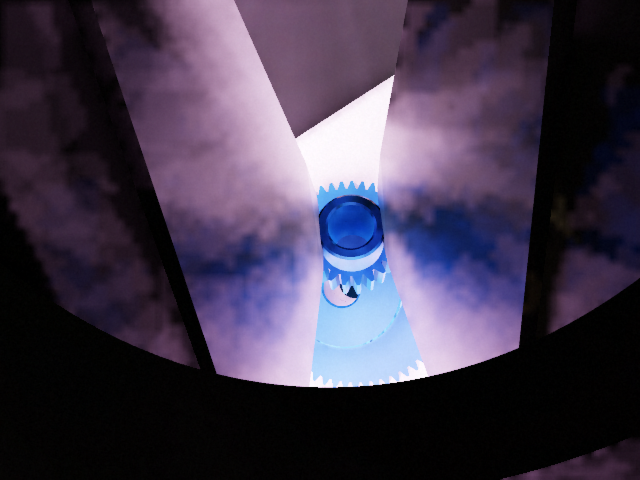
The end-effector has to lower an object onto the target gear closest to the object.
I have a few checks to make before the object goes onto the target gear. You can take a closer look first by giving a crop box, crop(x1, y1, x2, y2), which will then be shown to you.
crop(120, 110, 480, 470)
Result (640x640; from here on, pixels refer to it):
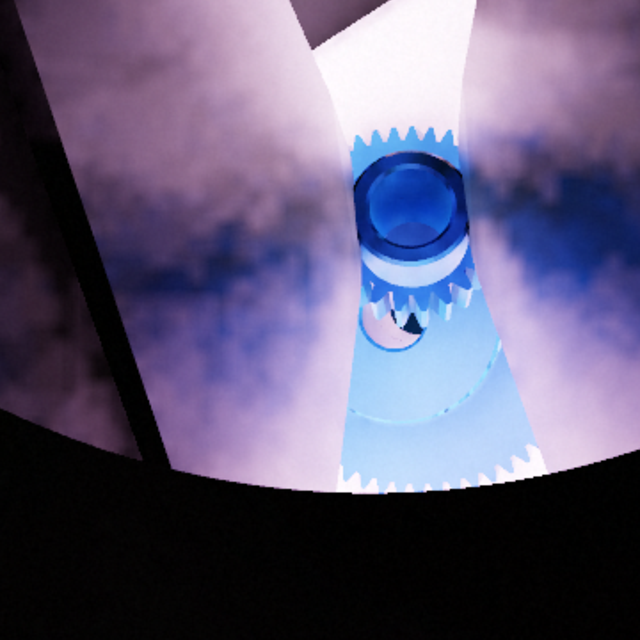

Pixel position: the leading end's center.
(413, 254)

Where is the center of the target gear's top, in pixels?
(392, 316)

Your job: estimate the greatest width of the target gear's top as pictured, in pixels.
217

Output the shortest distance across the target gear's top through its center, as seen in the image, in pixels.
208

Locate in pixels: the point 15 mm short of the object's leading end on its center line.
(411, 220)

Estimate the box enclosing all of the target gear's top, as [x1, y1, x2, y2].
[291, 209, 501, 424]

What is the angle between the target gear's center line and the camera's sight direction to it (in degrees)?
13

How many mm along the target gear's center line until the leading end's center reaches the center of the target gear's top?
Hard to tell from nearly end-on: about 0 to 10 mm. A look from the side would help.

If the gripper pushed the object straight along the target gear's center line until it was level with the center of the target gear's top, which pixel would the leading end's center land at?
(419, 254)

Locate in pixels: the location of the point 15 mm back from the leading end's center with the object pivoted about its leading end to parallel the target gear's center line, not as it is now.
(391, 255)

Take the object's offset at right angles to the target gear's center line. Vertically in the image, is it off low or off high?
High

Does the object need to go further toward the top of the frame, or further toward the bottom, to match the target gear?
Further toward the bottom

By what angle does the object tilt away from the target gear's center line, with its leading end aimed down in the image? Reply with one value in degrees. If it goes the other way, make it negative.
17

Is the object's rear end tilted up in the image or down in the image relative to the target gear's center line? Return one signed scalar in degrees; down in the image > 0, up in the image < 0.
-17

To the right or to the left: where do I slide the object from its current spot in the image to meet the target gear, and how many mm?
To the left, 4.1 mm

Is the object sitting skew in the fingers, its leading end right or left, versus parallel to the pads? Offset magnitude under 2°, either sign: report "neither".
neither

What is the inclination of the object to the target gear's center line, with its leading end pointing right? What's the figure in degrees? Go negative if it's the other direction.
-9

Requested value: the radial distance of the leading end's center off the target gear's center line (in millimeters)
10.5
